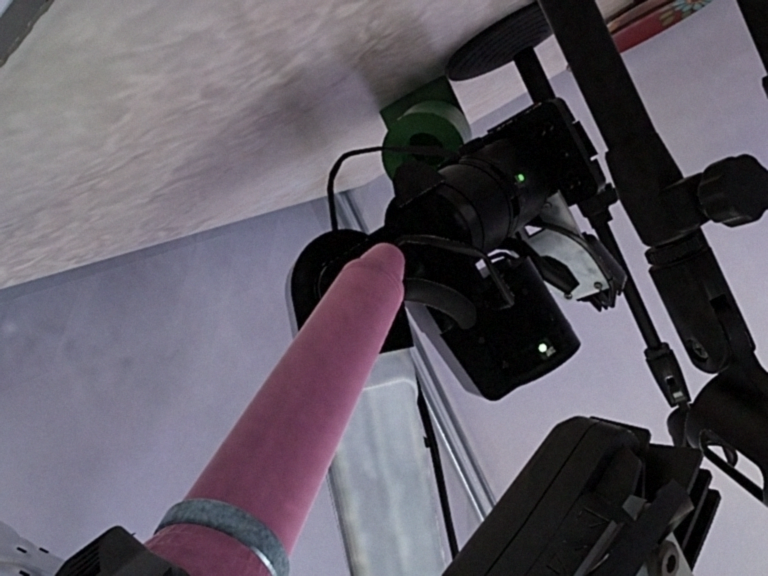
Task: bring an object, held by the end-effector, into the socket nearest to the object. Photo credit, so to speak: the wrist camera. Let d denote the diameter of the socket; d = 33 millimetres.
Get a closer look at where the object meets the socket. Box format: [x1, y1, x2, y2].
[230, 100, 560, 430]
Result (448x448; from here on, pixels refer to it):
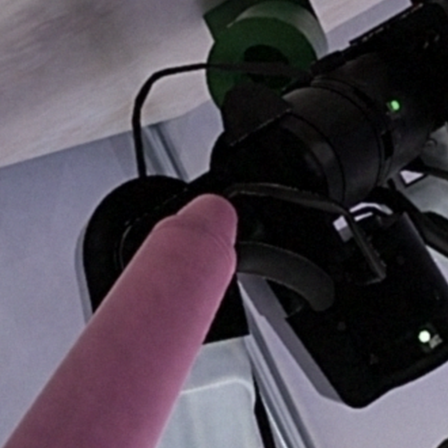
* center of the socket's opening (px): x=261, y=74
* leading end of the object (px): x=213, y=214
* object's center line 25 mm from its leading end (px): x=193, y=251
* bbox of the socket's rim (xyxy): [232, 44, 291, 104]
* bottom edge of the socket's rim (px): x=261, y=104
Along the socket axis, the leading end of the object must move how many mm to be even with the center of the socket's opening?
Can't tell exactly from nearly end-on: roughly 191 to 244 mm. A look from the side would settle it.
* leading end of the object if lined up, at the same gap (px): x=172, y=201
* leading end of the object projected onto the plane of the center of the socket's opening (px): x=288, y=82
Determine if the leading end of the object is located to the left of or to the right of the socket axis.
right
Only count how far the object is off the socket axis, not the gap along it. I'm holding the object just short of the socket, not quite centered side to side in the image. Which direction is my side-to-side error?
Rightward.
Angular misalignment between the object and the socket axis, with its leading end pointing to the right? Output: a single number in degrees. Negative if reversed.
4.0
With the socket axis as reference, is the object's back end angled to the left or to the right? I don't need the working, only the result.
left
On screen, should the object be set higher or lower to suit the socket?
higher
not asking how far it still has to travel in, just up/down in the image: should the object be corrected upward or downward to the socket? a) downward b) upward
b
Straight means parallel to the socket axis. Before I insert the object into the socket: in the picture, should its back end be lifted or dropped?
Lifted
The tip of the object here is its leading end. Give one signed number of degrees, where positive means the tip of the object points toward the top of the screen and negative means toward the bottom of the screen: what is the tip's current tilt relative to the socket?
8.9
